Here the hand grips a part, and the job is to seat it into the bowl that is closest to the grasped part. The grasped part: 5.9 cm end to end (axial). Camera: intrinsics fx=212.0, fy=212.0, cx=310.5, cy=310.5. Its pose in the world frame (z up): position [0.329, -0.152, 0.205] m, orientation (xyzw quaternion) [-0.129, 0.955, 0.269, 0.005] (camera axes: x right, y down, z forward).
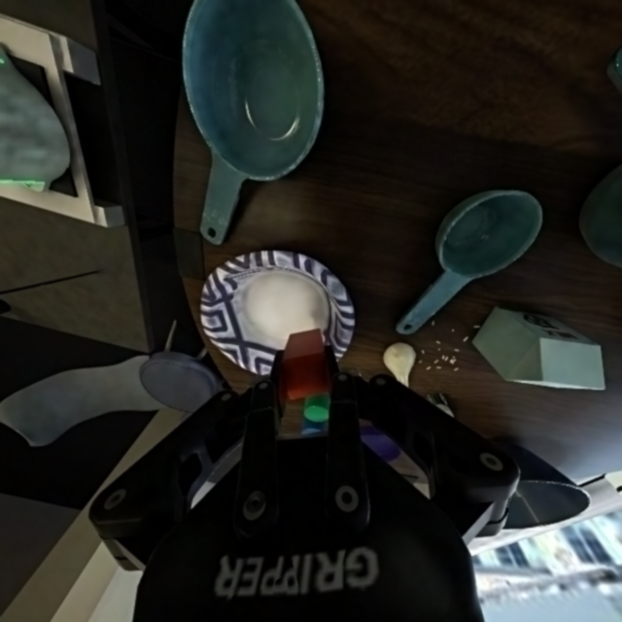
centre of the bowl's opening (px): (276, 327)
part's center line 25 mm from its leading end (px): (307, 356)
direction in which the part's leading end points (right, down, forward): [0.01, -0.19, 0.98]
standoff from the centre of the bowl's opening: 13 mm
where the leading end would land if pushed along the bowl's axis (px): (309, 337)
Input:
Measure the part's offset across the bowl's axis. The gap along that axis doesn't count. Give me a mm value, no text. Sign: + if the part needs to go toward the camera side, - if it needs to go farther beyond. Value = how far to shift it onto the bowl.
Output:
2
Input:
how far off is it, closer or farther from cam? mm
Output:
farther, 2 mm
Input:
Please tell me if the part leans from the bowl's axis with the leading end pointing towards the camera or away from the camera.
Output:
away
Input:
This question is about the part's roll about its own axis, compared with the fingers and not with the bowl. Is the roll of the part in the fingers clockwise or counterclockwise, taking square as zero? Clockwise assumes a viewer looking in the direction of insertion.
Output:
counterclockwise
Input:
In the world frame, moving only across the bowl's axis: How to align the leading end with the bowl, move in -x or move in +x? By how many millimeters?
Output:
34 mm +x
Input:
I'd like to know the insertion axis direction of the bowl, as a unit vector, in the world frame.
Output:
[0.00, 0.00, -1.00]
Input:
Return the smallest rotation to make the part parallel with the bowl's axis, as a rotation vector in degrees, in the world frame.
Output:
[-20, -1, 0]
